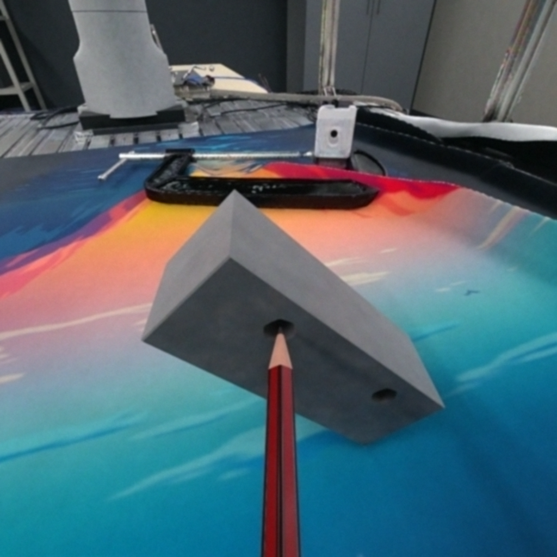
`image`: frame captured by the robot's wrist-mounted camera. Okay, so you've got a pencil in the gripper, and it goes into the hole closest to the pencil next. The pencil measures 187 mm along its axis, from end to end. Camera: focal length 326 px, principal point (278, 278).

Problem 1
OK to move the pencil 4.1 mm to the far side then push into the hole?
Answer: No. Swing the pencil's tail end 4° right and 7° to the far side, pivoting on its leading end. Then make that move, and guide it straight in.

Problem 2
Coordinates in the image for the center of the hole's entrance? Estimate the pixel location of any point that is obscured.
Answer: (279, 331)

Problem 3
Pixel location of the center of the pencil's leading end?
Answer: (280, 327)

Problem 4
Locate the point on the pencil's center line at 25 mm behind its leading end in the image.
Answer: (280, 392)

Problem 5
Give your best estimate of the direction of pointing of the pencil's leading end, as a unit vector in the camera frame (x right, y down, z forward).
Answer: [0.00, -0.53, 0.85]

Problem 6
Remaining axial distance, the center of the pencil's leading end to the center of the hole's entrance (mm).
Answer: 2.1 mm

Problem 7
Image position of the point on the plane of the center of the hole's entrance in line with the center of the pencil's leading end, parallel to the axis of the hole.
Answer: (279, 322)
